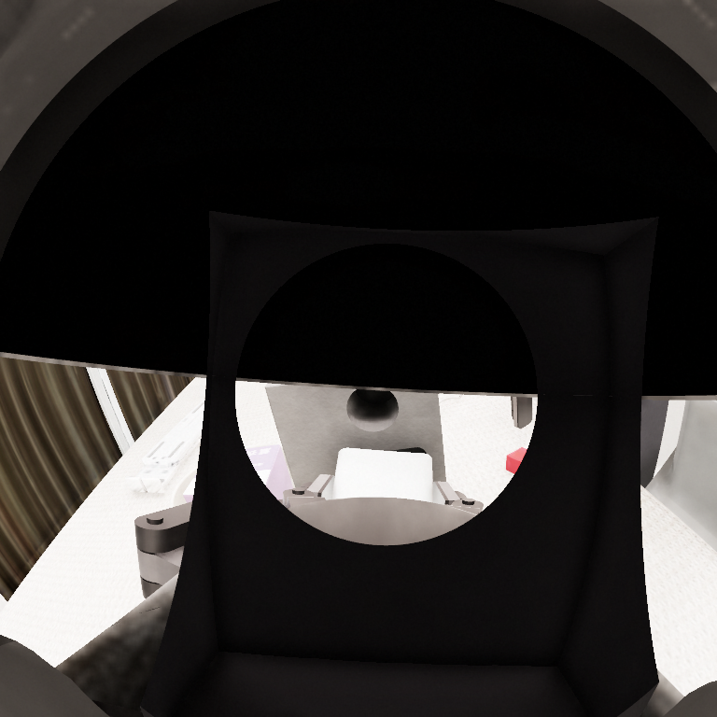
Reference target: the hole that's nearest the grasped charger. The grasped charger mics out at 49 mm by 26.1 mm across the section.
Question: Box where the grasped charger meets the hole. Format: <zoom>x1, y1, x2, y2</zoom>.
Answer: <zoom>290, 390, 450, 550</zoom>
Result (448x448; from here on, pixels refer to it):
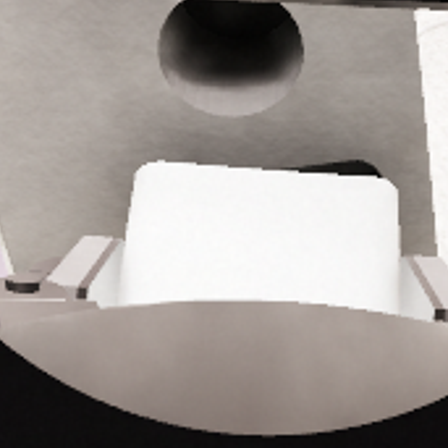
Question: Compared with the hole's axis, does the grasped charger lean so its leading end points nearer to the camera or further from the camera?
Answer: nearer
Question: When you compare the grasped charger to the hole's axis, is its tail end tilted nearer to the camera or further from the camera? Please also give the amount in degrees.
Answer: 24 deg further
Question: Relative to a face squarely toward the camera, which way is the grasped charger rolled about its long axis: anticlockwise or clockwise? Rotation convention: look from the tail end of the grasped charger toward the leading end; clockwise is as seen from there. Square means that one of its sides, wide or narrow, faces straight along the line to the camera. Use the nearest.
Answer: clockwise
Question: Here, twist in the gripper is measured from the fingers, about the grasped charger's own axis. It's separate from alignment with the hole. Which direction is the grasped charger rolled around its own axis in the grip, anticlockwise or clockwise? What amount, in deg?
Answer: 1 deg clockwise
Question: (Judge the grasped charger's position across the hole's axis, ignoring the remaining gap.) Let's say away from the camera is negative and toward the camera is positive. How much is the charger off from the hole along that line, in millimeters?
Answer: +9.6 mm
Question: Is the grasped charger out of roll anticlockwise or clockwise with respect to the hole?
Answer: clockwise
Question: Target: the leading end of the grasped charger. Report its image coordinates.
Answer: (264, 206)
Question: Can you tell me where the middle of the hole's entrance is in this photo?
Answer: (262, 228)
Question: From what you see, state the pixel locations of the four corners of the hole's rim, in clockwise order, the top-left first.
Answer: (128, 185), (380, 156), (392, 265), (154, 290)
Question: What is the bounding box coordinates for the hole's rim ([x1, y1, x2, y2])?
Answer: [128, 156, 392, 290]
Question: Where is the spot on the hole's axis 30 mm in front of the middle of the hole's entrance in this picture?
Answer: (258, 323)
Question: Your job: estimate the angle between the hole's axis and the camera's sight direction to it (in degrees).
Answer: 35
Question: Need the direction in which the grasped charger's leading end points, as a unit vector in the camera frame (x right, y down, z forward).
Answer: [0.10, -0.66, 0.75]
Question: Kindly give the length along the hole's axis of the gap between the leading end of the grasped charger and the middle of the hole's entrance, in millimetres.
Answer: 6.2
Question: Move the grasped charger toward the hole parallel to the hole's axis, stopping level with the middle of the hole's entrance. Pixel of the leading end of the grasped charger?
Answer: (265, 189)
